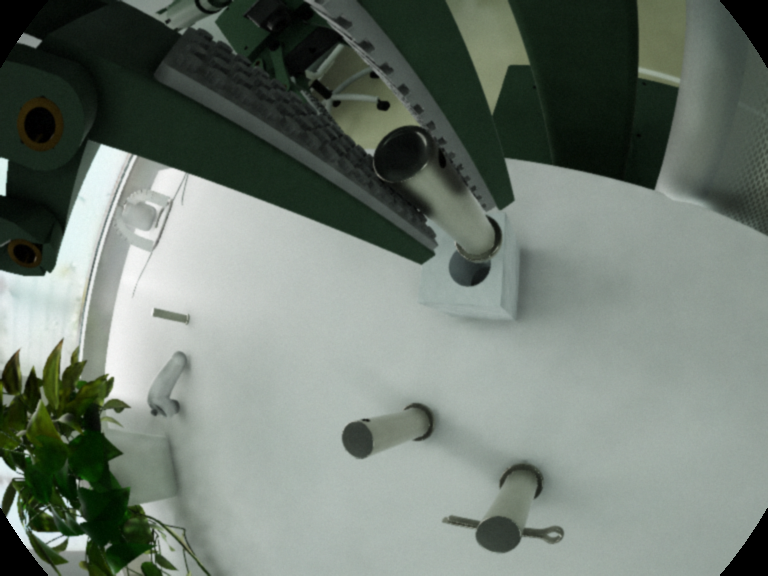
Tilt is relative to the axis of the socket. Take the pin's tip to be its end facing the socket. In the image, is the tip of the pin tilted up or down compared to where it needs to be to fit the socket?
up
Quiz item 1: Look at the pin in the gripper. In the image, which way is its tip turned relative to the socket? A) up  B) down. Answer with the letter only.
A
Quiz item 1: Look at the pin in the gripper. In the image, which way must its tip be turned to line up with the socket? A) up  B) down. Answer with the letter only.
B
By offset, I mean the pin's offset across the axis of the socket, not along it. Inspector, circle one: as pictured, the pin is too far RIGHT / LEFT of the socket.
Right
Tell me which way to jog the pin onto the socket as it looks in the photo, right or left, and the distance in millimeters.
Left, 13.5 millimeters
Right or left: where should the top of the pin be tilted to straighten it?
left
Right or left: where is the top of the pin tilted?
right
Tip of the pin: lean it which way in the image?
Right
